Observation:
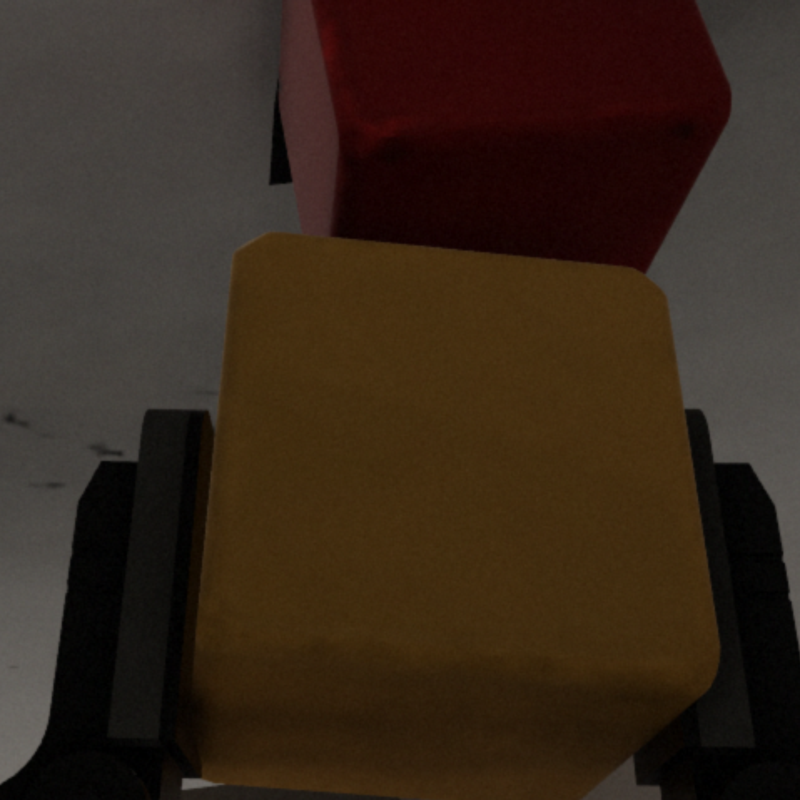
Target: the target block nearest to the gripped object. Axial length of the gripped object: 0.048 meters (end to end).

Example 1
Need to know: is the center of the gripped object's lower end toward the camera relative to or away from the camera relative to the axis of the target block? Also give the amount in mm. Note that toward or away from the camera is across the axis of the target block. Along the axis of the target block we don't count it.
Toward, 4.8 mm
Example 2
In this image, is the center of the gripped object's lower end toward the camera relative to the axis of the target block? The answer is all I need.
Yes
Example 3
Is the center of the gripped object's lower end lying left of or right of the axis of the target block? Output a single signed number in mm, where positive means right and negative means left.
-15.4
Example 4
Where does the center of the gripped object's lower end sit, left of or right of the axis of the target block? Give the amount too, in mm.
Left, 15.4 mm
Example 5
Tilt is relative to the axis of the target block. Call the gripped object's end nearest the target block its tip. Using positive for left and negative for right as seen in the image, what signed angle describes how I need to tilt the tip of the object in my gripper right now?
9.3°
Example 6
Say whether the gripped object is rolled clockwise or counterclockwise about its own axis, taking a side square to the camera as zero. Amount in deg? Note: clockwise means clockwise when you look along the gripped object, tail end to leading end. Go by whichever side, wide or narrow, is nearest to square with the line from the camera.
Clockwise, 10.7 degrees
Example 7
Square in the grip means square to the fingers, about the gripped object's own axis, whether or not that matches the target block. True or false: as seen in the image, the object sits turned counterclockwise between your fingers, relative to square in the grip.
False
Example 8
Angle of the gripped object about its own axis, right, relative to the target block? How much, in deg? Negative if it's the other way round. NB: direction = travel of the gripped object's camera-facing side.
+3.8
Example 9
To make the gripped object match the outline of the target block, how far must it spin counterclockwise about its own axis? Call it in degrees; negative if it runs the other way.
+3.8
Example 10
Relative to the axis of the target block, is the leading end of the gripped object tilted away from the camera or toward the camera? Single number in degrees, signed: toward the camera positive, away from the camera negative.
-8.7
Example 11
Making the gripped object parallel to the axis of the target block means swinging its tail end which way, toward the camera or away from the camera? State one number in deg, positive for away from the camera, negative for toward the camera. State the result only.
+8.7
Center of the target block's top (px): x=509, y=241
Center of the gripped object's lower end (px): x=415, y=363
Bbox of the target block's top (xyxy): [322, 106, 744, 347]
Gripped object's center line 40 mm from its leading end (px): x=417, y=669
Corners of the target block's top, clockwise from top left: x=347, y=144, x=744, y=106, x=630, y=313, x=322, y=347
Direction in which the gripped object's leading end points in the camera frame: [0.05, -0.84, 0.54]
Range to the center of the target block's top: 16.4 cm
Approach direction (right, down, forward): [-0.14, -0.88, 0.45]
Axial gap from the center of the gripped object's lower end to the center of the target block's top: 16.7 mm
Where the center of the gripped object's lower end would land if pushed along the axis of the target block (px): x=390, y=252
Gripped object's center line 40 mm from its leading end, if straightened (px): x=484, y=677
